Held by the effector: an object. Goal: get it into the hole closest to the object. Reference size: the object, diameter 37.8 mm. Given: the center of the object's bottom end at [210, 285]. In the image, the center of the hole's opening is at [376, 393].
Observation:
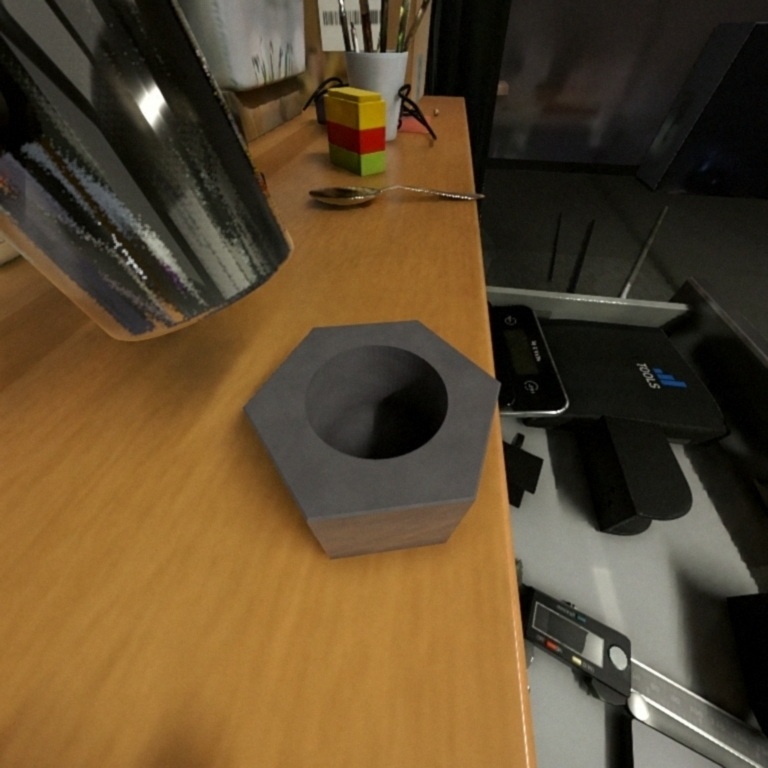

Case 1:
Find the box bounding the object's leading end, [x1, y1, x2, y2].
[115, 243, 296, 344]
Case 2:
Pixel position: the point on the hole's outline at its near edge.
[402, 455]
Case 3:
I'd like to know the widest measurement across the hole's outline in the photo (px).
144
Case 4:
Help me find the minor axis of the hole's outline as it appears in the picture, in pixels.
114
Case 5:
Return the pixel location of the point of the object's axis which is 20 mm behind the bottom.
[126, 170]
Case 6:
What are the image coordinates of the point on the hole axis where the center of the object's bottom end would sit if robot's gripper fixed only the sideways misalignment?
[375, 298]
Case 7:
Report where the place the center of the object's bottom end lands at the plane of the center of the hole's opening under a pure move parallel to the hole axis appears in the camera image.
[256, 382]
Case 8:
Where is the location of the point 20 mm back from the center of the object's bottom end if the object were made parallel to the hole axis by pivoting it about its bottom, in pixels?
[153, 167]
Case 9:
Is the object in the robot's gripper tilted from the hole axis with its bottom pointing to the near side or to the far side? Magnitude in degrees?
12 degrees to the near side
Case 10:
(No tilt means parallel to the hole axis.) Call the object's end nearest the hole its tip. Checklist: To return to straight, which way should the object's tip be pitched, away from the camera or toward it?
The tip should be pitched 12° away from the camera.
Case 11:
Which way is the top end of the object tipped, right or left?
It's tipped left.
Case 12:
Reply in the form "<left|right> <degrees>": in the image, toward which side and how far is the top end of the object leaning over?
left 14
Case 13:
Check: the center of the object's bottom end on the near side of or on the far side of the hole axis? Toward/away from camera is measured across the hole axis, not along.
far side
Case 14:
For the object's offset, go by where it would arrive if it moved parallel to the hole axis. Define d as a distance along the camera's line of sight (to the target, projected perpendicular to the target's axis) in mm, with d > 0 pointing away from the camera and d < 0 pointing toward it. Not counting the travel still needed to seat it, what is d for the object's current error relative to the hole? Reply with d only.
15
